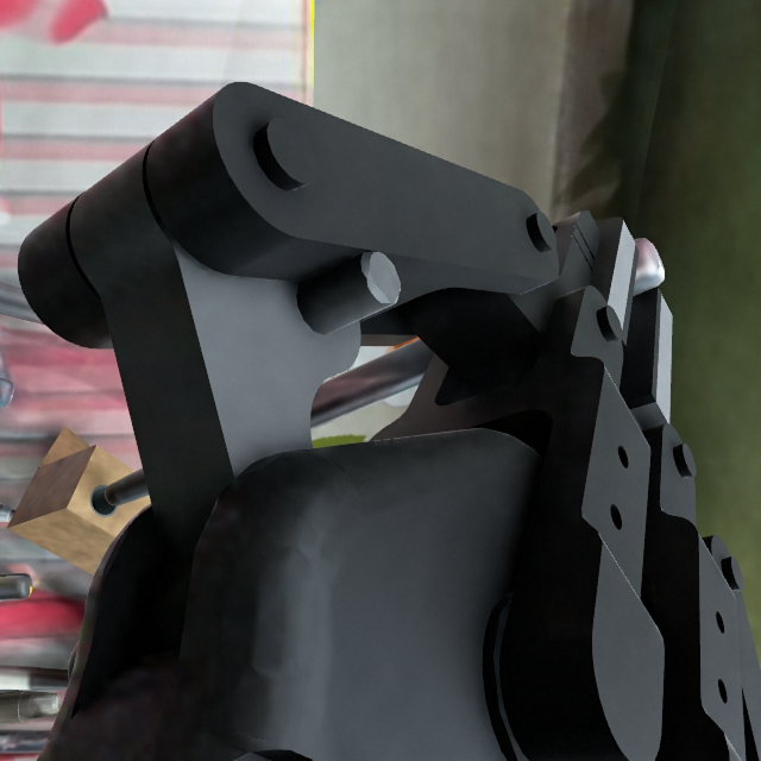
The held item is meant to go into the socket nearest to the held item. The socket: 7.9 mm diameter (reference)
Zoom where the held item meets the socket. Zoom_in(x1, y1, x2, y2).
zoom_in(40, 440, 160, 560)
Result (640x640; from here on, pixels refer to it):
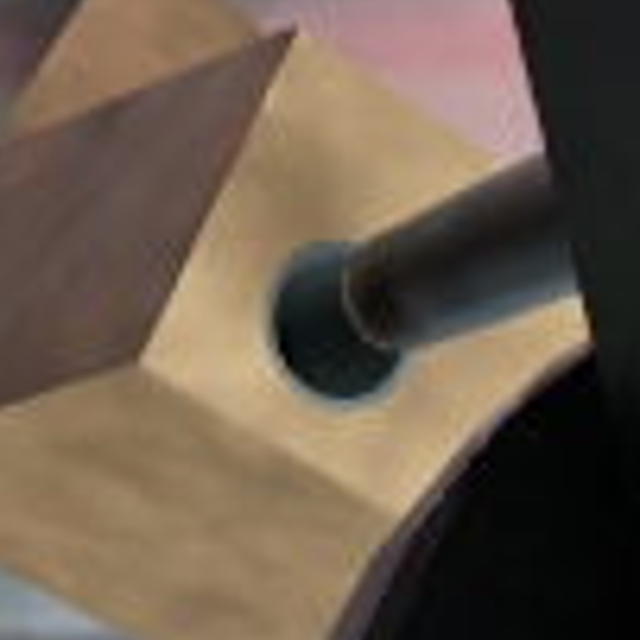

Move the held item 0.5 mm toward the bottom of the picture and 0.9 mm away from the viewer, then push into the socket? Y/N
No. Swing the held item's tail end 3 degrees toward the bottom of the picture and 6 degrees toward the viewer, pivoting on its leading end. Then make that move, and guide it straight in.

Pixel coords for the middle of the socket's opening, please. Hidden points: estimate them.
(340, 324)

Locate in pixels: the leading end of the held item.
(384, 299)

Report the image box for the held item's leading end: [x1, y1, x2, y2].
[332, 238, 436, 360]

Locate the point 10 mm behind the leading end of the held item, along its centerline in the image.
(510, 244)

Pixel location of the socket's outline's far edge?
(402, 303)

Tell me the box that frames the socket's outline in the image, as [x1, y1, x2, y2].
[273, 251, 406, 398]

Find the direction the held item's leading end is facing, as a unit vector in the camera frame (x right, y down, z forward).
[-0.81, 0.35, 0.47]

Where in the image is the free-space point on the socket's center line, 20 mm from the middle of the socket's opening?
(569, 248)

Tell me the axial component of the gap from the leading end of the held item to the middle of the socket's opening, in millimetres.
5.6 mm

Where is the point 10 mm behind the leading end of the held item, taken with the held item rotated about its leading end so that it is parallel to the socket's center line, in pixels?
(499, 260)

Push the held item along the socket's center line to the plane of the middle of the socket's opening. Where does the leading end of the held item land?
(323, 319)

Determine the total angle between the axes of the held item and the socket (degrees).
7 degrees
